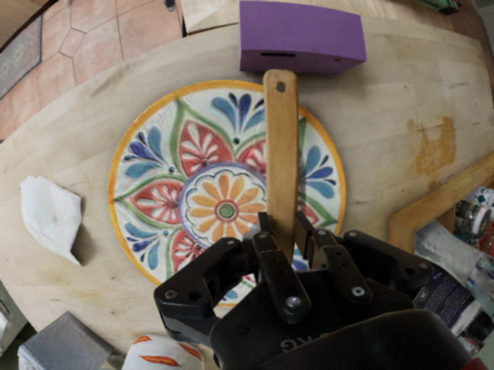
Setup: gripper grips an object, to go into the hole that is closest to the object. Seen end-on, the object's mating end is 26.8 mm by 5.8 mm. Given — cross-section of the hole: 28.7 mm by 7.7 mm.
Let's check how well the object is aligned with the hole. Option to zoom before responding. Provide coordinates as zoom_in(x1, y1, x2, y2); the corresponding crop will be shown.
zoom_in(190, 0, 390, 200)
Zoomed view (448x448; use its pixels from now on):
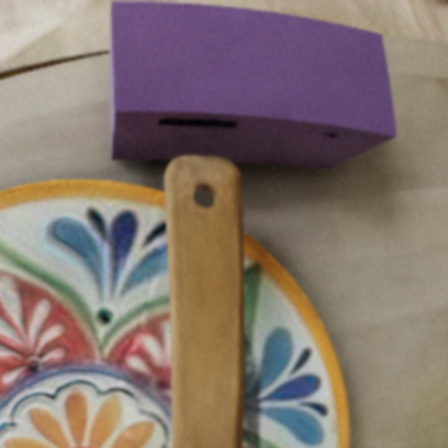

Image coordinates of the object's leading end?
(202, 158)

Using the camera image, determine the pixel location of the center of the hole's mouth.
(198, 122)

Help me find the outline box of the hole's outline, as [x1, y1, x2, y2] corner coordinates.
[157, 118, 240, 128]

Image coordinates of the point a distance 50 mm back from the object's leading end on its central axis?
(205, 297)

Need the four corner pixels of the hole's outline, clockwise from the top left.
(160, 118), (240, 121), (234, 128), (157, 125)

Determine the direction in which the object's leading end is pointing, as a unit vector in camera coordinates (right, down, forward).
[0.00, -0.99, -0.10]

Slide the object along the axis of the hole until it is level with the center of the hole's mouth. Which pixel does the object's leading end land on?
(199, 120)

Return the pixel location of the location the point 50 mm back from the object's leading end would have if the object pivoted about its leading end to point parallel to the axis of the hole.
(206, 298)

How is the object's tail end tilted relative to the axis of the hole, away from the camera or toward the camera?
Toward

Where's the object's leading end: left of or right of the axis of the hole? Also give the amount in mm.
0 mm

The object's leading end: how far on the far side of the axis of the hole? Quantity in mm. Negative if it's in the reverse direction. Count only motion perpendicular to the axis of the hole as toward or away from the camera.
-3

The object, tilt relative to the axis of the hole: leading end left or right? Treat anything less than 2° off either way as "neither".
neither
